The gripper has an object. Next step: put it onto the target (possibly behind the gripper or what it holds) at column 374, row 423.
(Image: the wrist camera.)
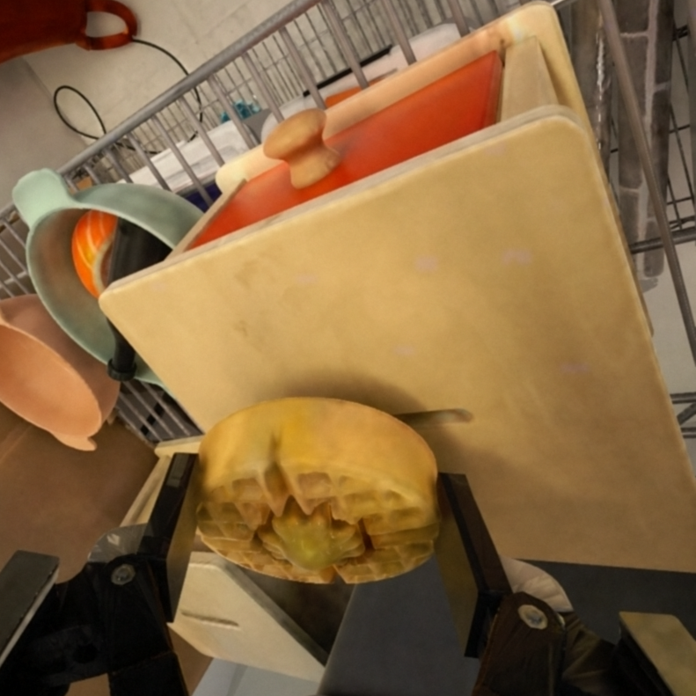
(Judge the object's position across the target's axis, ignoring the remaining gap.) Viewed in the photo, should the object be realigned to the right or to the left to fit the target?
Right
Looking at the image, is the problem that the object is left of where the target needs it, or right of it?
It's left of it.
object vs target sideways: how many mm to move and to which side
14.5 mm, right
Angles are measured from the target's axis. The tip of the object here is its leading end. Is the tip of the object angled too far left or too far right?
Too far left
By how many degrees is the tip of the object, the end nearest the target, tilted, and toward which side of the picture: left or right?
15° to the left
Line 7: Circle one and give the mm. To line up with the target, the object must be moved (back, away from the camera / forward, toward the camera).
Forward, toward the camera, 10.0 mm
